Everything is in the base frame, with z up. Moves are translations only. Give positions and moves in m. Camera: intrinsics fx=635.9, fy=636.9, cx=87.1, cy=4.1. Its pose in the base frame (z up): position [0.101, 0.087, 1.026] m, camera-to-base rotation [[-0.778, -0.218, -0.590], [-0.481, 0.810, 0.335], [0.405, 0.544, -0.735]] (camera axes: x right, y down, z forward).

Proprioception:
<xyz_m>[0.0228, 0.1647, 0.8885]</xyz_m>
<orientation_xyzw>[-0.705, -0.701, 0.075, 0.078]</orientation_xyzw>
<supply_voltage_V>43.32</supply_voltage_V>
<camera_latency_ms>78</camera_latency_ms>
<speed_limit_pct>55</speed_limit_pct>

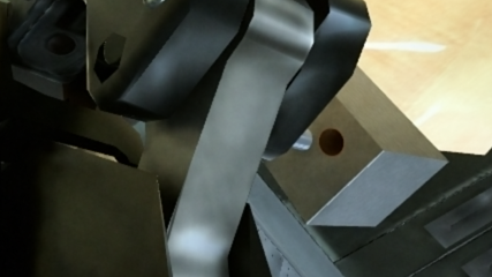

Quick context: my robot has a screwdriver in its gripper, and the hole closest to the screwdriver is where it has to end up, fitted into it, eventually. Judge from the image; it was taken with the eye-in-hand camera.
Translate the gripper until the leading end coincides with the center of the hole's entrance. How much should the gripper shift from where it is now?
[-0.0207, 0.0007, -0.0020]

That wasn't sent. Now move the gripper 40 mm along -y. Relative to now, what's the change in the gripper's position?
[0.0000, -0.0400, 0.0000]
